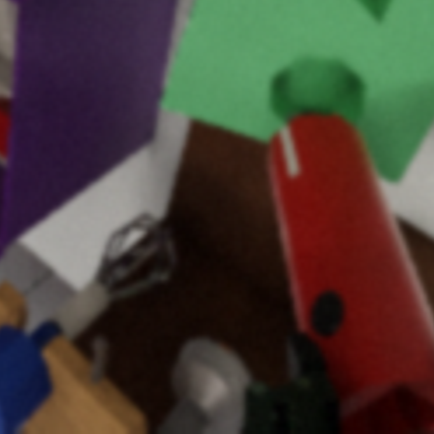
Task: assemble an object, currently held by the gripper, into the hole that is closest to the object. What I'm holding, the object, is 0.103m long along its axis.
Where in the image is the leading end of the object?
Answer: (306, 120)
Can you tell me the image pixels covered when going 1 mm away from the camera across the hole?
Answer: 2.1
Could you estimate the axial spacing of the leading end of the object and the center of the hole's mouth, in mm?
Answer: 2.6 mm
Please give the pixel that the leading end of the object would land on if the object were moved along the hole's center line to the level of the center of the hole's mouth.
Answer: (306, 115)
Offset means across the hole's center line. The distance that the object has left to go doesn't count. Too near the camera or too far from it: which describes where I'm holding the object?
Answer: Too far from it.
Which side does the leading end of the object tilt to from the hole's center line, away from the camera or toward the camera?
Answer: Toward
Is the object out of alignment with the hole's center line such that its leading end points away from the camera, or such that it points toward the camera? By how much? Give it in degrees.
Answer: Toward, 5°
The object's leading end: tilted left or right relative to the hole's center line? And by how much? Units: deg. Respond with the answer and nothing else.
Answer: Left, 10°
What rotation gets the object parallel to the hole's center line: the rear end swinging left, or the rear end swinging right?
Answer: Left
